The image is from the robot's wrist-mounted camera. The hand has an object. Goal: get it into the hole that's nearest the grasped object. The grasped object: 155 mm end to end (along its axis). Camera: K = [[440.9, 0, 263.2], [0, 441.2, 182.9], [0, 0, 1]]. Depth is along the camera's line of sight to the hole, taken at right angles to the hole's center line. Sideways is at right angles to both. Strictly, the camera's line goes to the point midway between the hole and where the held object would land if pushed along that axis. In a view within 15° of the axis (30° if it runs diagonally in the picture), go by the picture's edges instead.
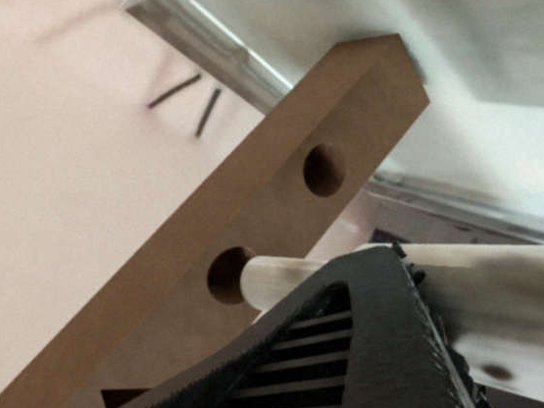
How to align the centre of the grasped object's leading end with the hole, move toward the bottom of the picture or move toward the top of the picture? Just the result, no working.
Down
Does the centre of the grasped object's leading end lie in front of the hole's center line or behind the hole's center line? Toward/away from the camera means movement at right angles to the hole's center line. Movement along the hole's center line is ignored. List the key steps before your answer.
Leading end at (261, 282), hole at (235, 276)
Gap along the axis ≈ 25.5 mm
Pushed straight in, it lands at (222, 258)
Its miss has a component of 20.0 px toward the viewer
Scale that way ≈ 2.26 px/mm
Offset = 20.0 / 2.26 = 8.8 mm
So: In front
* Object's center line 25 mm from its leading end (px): (316, 290)
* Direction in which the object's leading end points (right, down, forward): [-0.59, 0.10, 0.80]
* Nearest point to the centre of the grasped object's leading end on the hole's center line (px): (274, 302)
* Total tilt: 15°
